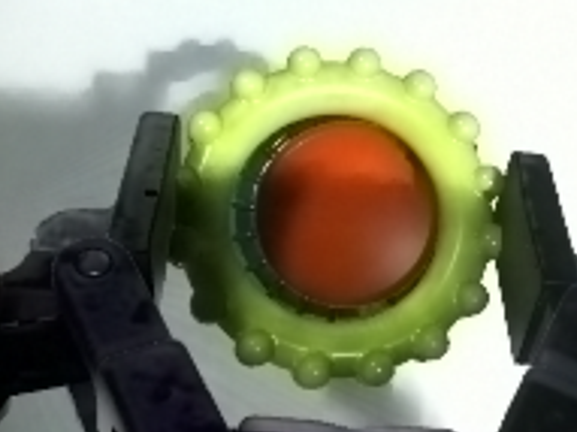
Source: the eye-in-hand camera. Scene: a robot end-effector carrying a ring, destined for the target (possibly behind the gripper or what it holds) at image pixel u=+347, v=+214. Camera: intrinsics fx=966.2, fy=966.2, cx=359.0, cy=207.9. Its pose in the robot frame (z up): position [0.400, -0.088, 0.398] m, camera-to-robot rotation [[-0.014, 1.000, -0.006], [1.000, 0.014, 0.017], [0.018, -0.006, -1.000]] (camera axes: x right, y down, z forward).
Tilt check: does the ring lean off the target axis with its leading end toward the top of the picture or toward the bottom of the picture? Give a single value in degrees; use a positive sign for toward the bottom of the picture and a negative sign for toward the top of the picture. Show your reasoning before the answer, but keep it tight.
Leading end at (332, 222)
10 mm back along its center line: (338, 215)
If it were straight, that would be at (332, 222)
The difference has a component of 7.4 px toward the top of the picture
At about 5.15 px/mm, that's 7.4 / 5.15 = 1.4 mm
Its rear end leans asin(1.4 / 10) = 8° that way, so its leading end points toward the bottom of the picture
So: 8
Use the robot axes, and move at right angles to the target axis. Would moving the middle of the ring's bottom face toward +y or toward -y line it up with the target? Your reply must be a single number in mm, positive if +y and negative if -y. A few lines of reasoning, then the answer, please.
Move to the right ≈ 3.1 mm, along [-0.01, 1.00, 0.00]
Move toward the bottom of the picture ≈ -1.6 mm, along [1.00, 0.01, 0.00]
y: 3.1 × 1.0 + -1.6 × 0.01 = 3.1 mm
So: 3.1
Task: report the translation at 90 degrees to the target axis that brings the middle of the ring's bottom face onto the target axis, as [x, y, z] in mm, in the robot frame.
[-1.7, 3.1, 0.0]
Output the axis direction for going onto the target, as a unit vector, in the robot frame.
[0.00, 0.00, -1.00]
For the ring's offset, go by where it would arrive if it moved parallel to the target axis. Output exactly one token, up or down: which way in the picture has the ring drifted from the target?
down
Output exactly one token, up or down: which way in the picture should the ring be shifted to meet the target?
up
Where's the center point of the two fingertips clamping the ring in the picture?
(341, 148)
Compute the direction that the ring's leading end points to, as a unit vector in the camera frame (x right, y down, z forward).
[-0.13, 0.15, 0.98]
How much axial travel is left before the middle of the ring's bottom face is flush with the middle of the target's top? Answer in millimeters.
Can't tell exactly from nearly end-on: probably 1 to 22 mm. A side view would settle it.
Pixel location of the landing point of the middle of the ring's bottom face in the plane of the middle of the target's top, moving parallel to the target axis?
(333, 222)
